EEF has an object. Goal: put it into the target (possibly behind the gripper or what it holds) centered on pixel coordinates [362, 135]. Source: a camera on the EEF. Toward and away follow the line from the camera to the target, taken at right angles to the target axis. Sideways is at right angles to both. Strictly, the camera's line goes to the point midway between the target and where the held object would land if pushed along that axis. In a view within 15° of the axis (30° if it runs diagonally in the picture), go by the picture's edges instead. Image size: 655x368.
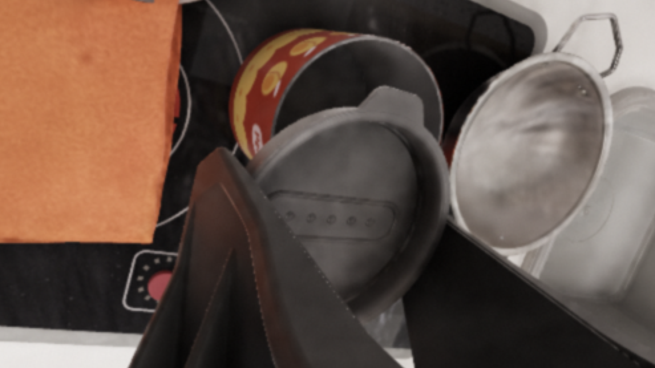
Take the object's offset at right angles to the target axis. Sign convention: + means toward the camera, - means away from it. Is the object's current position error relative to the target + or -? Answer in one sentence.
The error is +.

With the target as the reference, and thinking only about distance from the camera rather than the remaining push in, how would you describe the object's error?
Closer to the camera than the target

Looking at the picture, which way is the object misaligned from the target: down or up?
Down

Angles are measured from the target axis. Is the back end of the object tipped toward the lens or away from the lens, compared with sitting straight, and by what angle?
Away from the lens, 6.9°
